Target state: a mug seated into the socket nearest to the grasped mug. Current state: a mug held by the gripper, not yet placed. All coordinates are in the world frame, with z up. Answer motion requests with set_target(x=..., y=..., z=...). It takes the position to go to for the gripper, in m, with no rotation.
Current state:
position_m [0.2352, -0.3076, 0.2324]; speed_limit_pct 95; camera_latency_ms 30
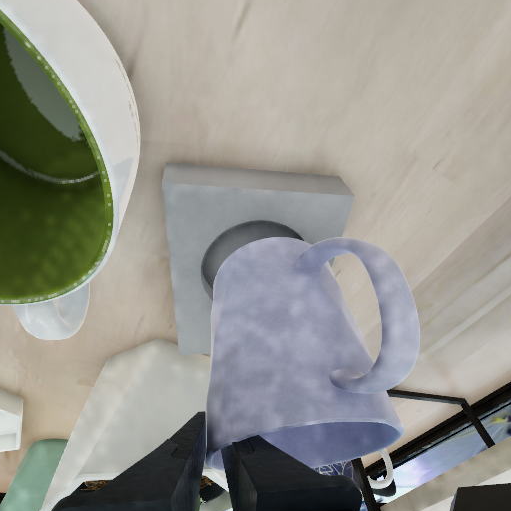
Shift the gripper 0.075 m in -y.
set_target(x=0.2352, y=-0.3826, z=0.2324)
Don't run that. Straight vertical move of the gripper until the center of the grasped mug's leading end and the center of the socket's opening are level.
set_target(x=0.2352, y=-0.3076, z=0.2155)
